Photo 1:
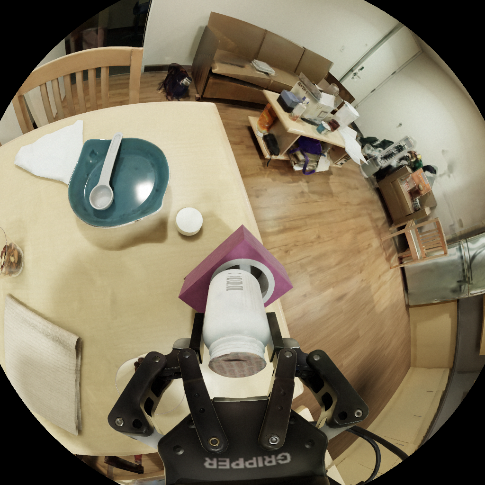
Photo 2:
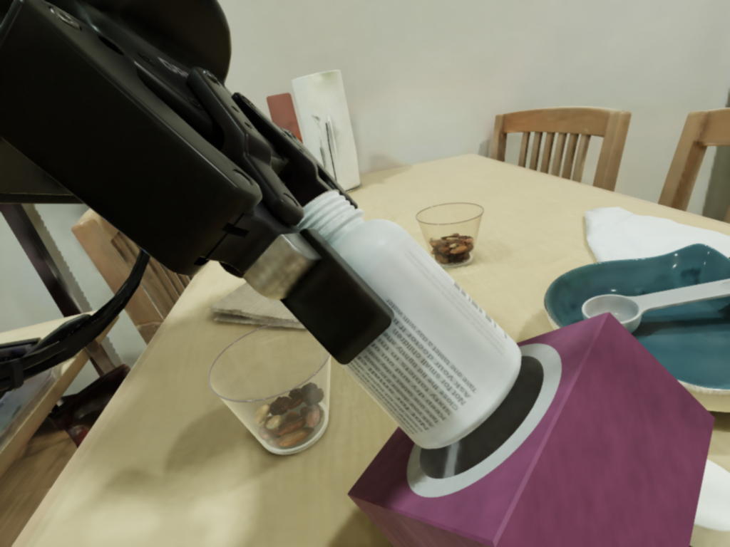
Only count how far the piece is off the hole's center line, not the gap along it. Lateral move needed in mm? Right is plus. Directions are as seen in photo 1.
8 mm
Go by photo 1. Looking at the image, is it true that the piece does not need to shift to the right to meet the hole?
No
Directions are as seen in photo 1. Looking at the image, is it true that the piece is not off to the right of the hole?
Yes
